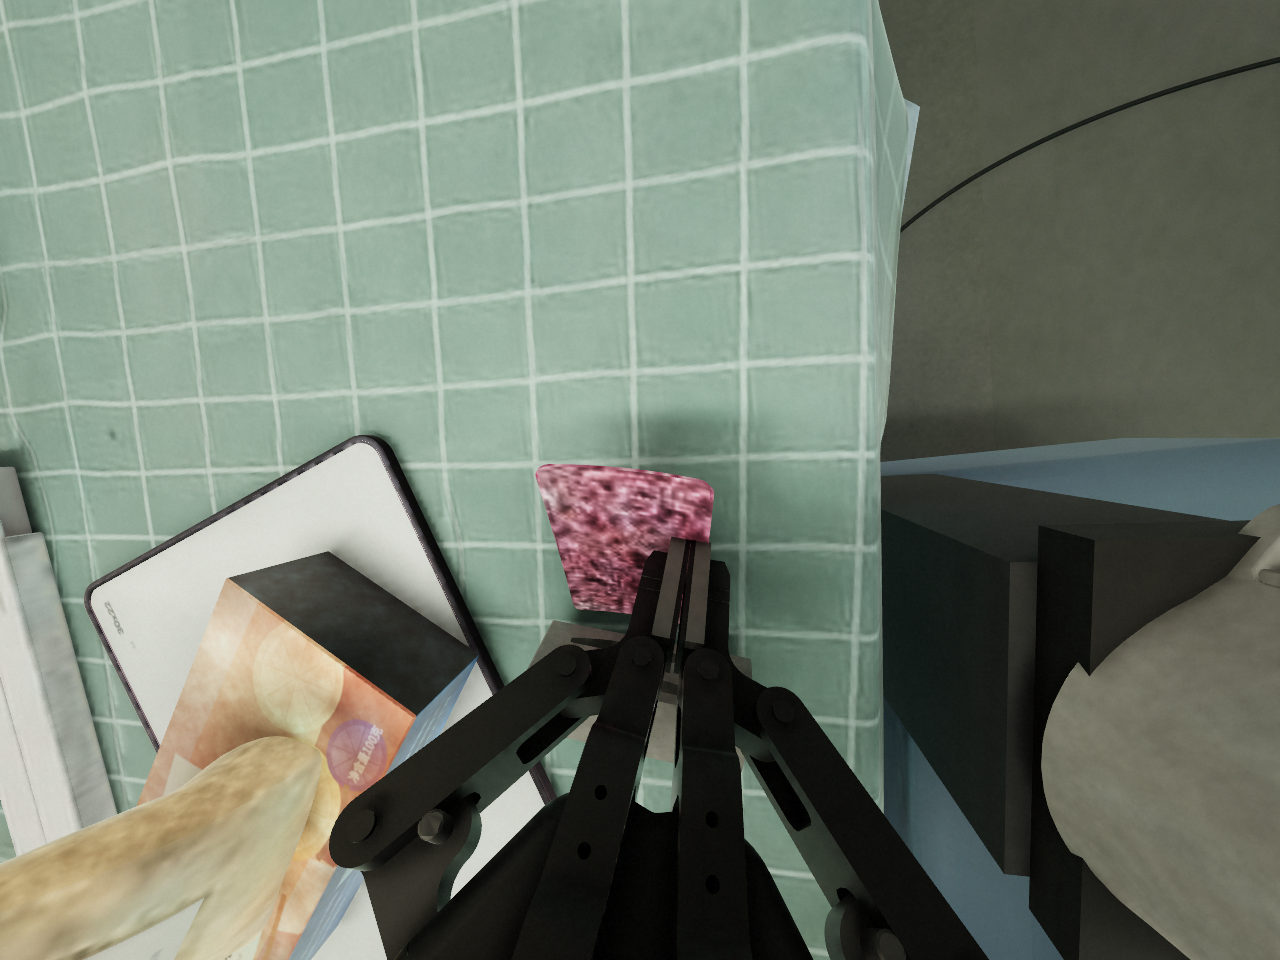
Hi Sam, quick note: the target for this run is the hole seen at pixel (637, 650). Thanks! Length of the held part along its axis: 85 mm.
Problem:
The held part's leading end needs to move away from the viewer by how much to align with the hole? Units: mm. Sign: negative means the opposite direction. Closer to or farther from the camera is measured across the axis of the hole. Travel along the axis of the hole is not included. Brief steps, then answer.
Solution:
Leading end at (636, 616), hole at (637, 650)
Gap along the axis ≈ 6.0 mm
Pushed straight in, it lands at (635, 626)
Its miss has a component of 23.3 px away from the viewer
Scale that way ≈ 1.8 px/mm
Offset = 23.3 / 1.8 = 12.9 mm
Final answer: -12.9

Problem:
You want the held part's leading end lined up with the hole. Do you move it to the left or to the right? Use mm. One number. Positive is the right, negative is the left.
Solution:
+1.8

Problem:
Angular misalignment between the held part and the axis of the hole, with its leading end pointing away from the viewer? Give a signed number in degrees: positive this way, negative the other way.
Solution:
+18

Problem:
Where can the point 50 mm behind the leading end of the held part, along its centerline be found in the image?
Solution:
(628, 545)

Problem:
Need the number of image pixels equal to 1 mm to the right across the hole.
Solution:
2.4

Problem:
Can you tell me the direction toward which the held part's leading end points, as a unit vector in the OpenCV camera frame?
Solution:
[0.04, 0.73, 0.69]

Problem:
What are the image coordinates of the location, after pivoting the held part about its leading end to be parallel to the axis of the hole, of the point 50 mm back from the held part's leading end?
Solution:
(643, 517)
